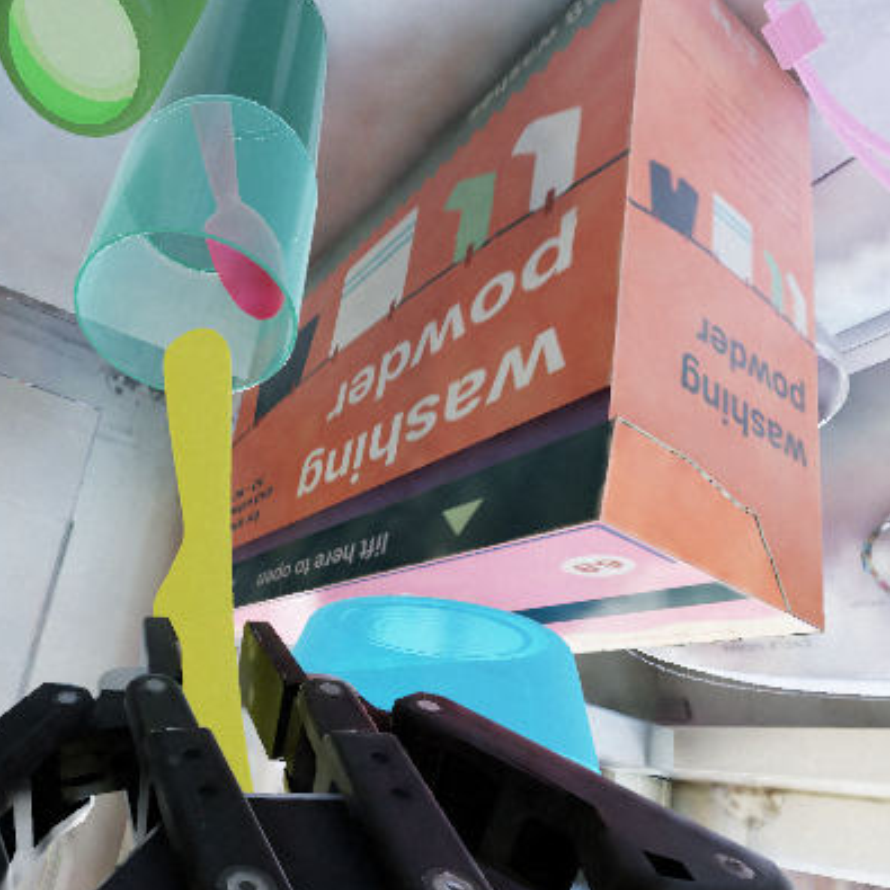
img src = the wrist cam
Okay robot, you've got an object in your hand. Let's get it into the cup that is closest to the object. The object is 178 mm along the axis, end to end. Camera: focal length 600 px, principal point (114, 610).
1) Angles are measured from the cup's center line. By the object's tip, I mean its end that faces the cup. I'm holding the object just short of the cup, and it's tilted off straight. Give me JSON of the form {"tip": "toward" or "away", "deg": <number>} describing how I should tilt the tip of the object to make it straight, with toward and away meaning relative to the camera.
{"tip": "toward", "deg": 11}
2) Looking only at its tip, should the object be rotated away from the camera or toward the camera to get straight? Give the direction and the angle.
Toward the camera, 11°
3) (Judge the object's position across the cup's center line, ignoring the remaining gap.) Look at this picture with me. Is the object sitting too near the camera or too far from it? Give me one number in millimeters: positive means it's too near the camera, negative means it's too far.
+3 mm
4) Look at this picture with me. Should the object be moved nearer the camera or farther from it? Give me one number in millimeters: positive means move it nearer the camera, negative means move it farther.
-3 mm
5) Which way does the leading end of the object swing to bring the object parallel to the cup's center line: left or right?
right
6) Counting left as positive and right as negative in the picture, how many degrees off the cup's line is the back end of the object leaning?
-11°
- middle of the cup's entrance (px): (181, 325)
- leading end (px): (200, 329)
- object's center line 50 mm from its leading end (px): (202, 432)
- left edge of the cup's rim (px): (77, 298)
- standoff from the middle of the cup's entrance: 0.002 m
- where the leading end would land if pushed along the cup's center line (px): (201, 325)
